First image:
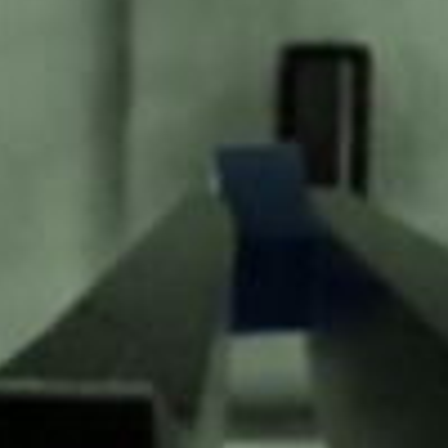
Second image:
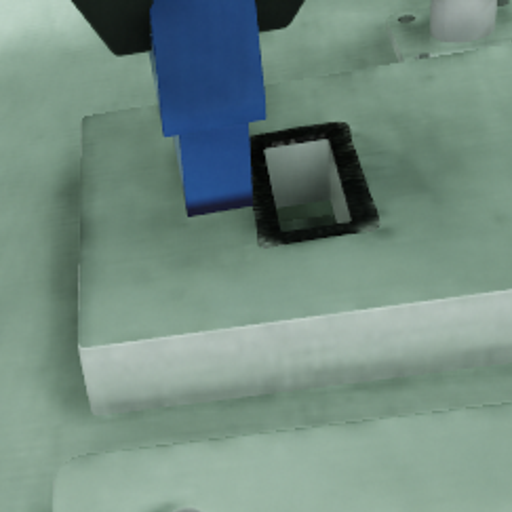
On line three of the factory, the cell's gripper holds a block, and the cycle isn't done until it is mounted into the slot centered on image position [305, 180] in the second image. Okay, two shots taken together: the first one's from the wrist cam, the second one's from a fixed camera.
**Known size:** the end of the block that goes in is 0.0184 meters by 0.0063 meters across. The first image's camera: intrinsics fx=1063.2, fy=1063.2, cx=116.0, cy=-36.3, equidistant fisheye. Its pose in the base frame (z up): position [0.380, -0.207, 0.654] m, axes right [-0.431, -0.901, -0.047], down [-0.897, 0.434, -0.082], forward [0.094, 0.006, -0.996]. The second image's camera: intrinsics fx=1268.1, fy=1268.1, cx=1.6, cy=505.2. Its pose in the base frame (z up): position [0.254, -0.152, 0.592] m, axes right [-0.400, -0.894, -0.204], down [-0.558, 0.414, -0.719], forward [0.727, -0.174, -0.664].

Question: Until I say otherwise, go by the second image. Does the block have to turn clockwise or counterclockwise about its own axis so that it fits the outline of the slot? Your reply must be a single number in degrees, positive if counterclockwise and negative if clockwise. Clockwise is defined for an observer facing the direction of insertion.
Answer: -3

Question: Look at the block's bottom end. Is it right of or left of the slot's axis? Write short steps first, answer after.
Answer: Leading end at (208, 156), slot at (305, 180)
Gap along the axis ≈ 9.3 mm
Pushed straight in, it lands at (216, 236)
Its miss has a component of 92.7 px left
Scale that way ≈ 9.56 px/mm
Offset = 92.7 / 9.56 = 9.7 mm
Answer: left

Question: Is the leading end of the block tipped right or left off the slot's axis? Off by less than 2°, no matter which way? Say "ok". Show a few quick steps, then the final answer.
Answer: Leading end at (208, 156)
10 mm back along its center line: (200, 67)
If it were straight, that would be at (198, 62)
The difference has a component of 2.4 px right
At about 10.71 px/mm, that's 2.4 / 10.71 = 0.2 mm
Its tail end leans asin(0.2 / 10) = 1° that way, so its leading end points left
Answer: ok

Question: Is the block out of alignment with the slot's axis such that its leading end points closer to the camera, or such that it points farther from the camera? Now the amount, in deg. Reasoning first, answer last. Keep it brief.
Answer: If it were straight, the block would be seen about 62° from end-on
It's seen about 55° from end-on
Its tail end leans 62 - 55 = 7° closer to the camera, so its leading end points farther from the camera
Answer: farther, 7°

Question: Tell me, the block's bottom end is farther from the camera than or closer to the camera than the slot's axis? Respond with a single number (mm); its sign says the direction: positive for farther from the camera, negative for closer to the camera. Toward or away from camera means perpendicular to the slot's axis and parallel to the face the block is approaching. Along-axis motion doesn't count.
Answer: -9.1

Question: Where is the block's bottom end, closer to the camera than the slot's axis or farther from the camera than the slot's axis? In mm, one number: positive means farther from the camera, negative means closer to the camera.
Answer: -9.1
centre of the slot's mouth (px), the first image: (323, 137)
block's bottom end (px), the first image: (246, 213)
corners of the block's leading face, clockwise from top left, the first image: (219, 139), (273, 137), (272, 285), (220, 287)
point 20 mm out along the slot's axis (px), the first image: (349, 152)
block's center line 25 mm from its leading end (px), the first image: (269, 280)
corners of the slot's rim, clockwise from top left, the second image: (261, 143), (328, 132), (354, 221), (280, 232)
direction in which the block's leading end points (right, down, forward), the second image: [0.19, 0.64, 0.74]
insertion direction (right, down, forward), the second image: [0.20, 0.72, 0.66]
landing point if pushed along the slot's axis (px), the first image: (241, 203)
